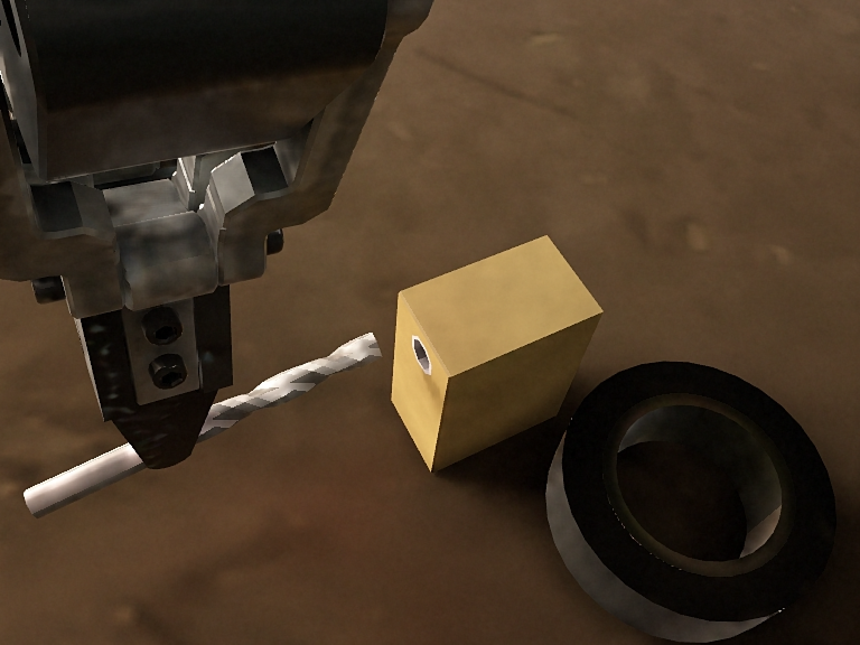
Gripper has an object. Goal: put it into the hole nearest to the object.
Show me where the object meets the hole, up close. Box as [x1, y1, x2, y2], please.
[240, 200, 490, 450]
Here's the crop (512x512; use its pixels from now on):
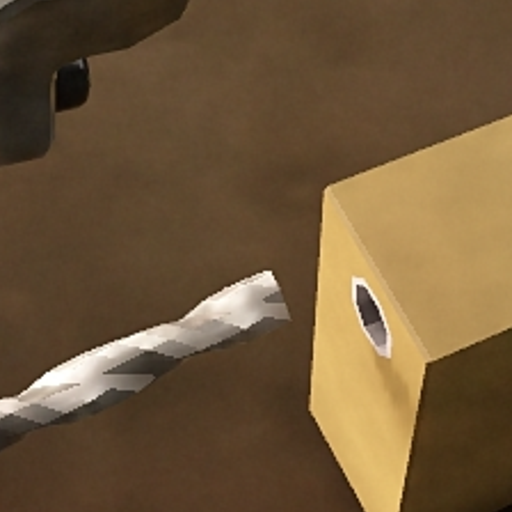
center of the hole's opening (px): [371, 317]
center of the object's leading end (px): [279, 295]
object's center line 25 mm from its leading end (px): [49, 402]
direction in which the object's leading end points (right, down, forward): [0.88, -0.41, 0.23]

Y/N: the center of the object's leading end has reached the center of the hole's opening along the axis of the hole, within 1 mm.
no
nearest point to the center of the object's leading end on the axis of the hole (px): [309, 342]
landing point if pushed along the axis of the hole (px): [340, 271]
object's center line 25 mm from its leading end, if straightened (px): [45, 389]

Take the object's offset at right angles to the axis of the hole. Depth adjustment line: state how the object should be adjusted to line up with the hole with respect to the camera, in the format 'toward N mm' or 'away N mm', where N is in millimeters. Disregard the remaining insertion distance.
toward 4 mm

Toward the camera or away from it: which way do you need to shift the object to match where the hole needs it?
Toward

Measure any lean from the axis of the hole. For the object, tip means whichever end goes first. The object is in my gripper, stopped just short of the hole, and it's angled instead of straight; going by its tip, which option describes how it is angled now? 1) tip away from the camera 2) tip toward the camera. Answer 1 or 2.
2

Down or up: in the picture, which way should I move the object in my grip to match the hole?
down

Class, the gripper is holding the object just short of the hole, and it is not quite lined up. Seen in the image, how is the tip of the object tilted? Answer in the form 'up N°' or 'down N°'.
up 3°

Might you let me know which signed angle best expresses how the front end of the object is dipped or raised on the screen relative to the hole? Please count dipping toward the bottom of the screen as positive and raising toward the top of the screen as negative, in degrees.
-3°
